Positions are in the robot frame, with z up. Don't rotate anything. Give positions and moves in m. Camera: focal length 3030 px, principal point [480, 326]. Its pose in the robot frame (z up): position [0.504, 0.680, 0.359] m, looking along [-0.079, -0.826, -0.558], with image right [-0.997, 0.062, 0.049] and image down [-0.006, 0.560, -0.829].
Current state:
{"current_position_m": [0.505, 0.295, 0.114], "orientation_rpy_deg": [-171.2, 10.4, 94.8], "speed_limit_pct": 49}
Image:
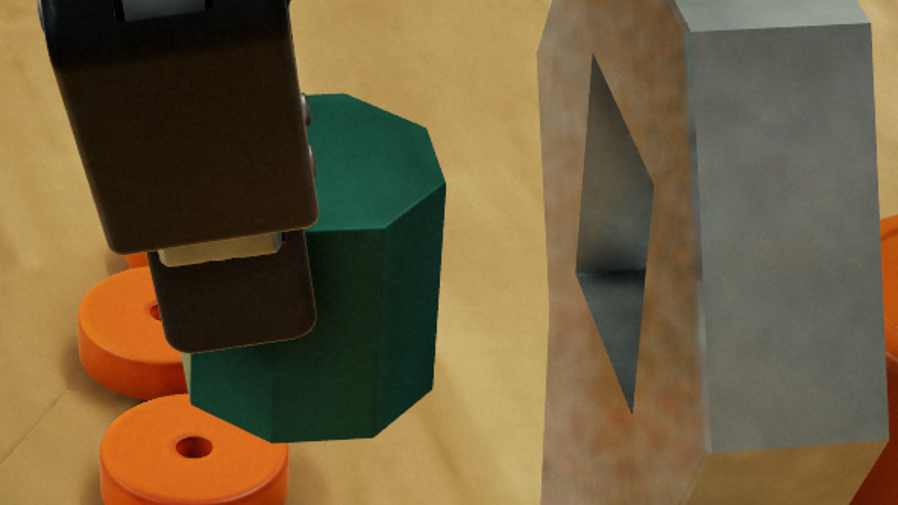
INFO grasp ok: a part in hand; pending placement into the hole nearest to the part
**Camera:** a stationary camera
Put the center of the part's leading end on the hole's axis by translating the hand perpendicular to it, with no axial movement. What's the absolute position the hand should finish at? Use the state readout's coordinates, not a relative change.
[0.506, 0.291, 0.115]
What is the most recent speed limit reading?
49%
